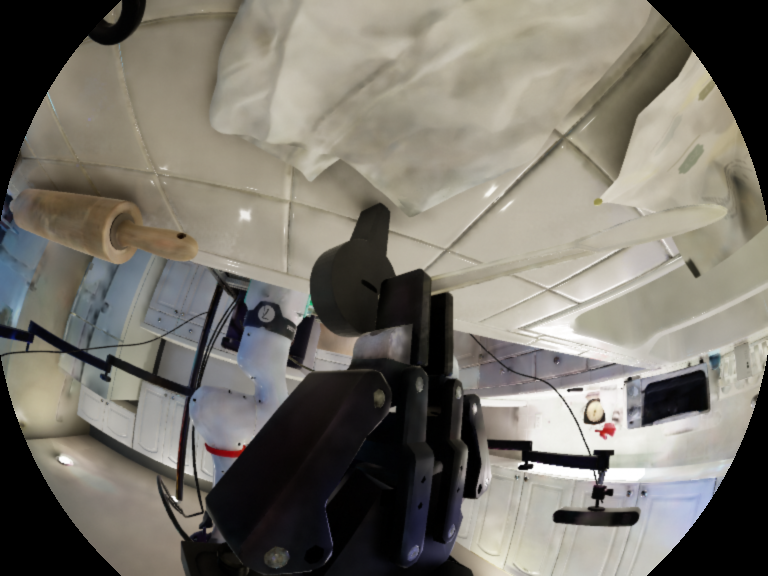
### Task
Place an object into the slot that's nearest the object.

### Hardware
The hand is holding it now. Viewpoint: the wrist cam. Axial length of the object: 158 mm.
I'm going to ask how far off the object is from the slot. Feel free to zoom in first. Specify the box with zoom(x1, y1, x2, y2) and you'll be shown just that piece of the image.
zoom(330, 210, 450, 330)
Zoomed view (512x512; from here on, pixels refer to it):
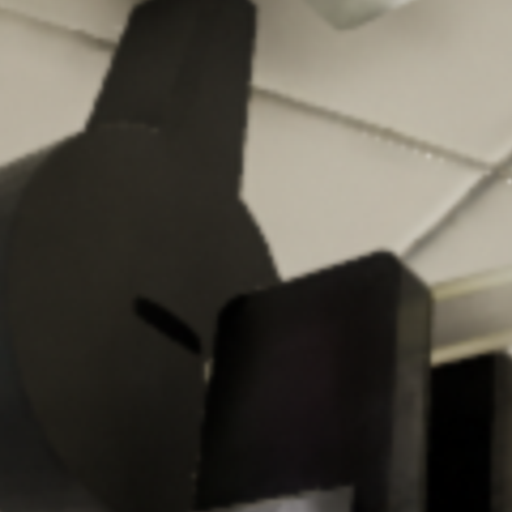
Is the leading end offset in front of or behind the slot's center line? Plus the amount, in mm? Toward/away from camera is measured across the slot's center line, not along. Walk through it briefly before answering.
Leading end at (210, 379), slot at (169, 324)
Gap along the axis ≈ 2.2 mm
Pushed straight in, it lands at (196, 382)
Its miss has a component of 13.3 px away from the viewer
Scale that way ≈ 5.76 px/mm
Offset = 13.3 / 5.76 = 2.3 mm
So: Behind, 2.3 mm
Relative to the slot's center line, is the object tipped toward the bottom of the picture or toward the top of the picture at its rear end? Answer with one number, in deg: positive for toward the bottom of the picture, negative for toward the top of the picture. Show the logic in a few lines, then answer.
Leading end at (210, 379)
30 mm back along its center line: (440, 324)
If it were straight, that would be at (442, 332)
The difference has a component of 7.9 px toward the top of the picture
At about 10.23 px/mm, that's 7.9 / 10.23 = 0.8 mm
Its rear end leans asin(0.8 / 30) = 2° that way, so its leading end points toward the bottom of the picture
So: -2
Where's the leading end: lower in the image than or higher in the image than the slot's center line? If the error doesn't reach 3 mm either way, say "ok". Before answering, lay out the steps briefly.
Leading end at (210, 379), slot at (169, 324)
Gap along the axis ≈ 2.2 mm
Pushed straight in, it lands at (196, 382)
Its miss has a component of 62.3 px toward the bottom of the picture
Scale that way ≈ 8.83 px/mm
Offset = 62.3 / 8.83 = 7.1 mm
So: Lower
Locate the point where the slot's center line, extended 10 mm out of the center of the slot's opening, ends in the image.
(237, 307)
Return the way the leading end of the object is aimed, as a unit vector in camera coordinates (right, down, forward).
[-0.76, 0.20, 0.62]
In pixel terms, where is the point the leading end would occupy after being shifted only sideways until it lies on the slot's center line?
(183, 321)
